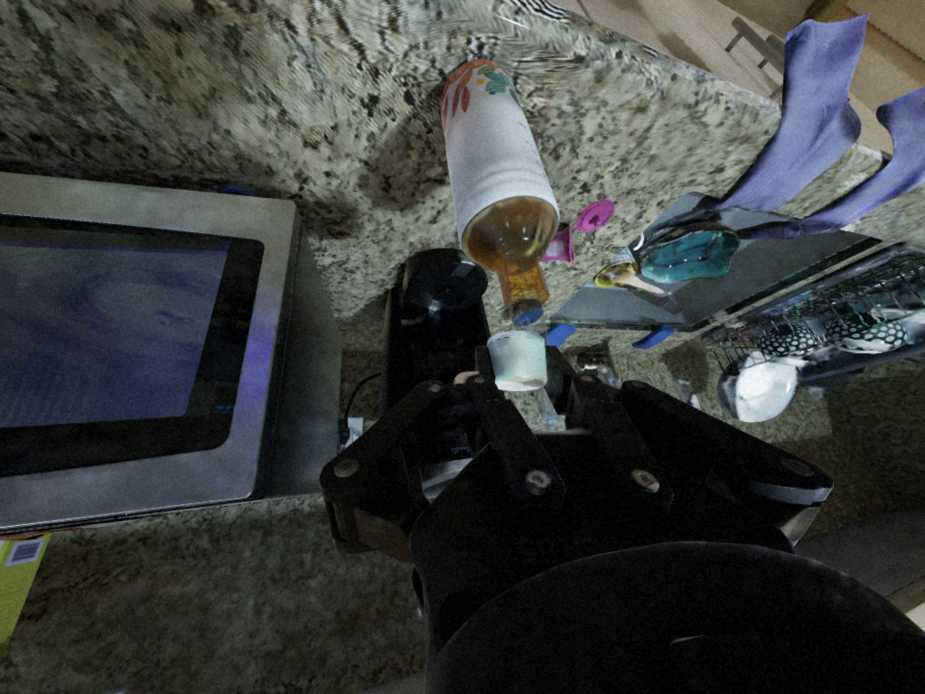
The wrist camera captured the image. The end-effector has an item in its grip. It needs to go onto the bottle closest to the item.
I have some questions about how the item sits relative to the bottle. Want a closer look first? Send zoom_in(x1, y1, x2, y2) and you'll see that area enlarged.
zoom_in(420, 260, 580, 420)
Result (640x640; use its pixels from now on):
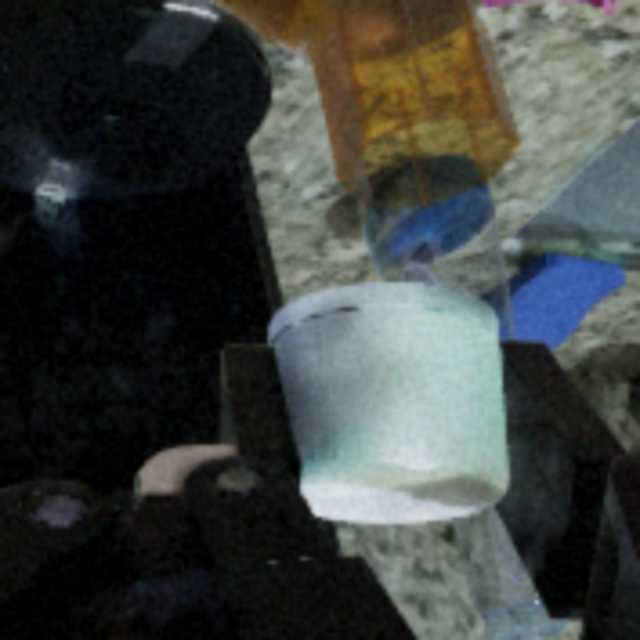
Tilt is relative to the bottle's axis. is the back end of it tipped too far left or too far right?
left
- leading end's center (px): [381, 327]
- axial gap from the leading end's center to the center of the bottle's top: 24.2 mm
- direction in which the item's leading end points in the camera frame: [0.05, -0.92, 0.38]
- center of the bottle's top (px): [428, 162]
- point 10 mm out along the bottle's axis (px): [443, 221]
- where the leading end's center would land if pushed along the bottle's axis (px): [349, 181]
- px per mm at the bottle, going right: 7.0
